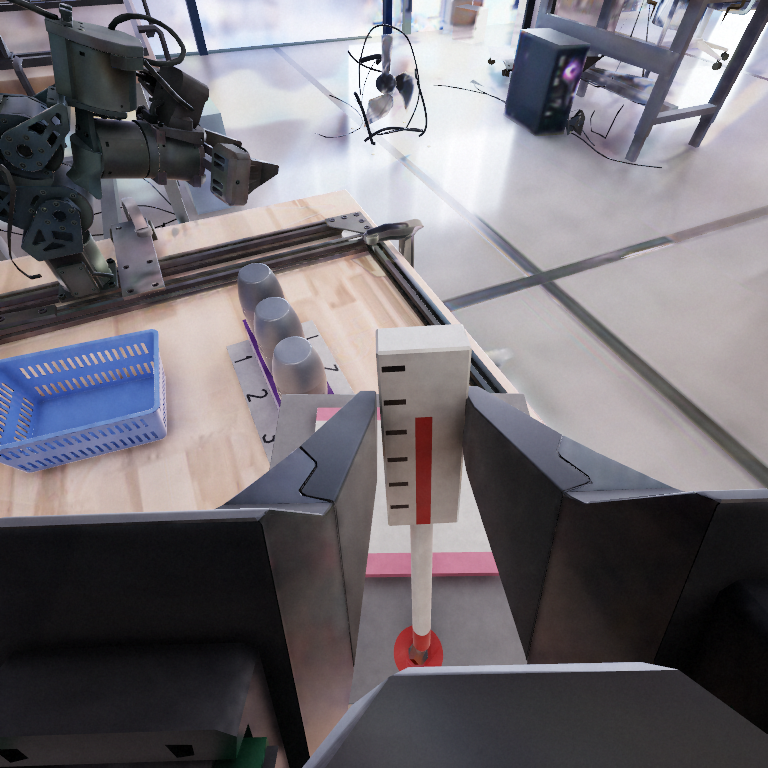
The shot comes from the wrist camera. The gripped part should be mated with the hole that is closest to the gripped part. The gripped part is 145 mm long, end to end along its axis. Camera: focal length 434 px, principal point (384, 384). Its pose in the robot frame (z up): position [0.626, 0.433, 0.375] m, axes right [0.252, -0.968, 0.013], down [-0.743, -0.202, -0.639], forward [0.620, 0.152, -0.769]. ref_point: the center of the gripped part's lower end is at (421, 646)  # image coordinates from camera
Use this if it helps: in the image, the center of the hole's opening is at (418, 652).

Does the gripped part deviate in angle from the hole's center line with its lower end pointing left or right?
right
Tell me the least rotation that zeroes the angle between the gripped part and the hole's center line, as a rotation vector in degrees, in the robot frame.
[7, -13, 0]
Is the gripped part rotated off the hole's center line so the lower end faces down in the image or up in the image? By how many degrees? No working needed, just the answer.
down, 15°
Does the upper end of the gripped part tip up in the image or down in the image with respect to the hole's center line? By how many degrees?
up, 15°
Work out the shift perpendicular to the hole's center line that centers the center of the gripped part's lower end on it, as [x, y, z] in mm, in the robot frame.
[0.4, 0.0, 0.0]
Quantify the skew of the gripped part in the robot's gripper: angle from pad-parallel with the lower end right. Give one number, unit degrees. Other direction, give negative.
1
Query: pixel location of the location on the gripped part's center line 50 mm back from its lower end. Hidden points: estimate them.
(421, 579)
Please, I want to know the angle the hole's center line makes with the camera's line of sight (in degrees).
9°
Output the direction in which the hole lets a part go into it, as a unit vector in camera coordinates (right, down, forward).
[-0.01, 0.64, 0.77]
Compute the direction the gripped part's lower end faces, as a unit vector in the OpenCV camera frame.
[0.05, 0.81, 0.58]
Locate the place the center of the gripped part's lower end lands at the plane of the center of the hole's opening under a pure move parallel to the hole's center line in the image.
(418, 653)
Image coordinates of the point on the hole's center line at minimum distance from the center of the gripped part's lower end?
(421, 645)
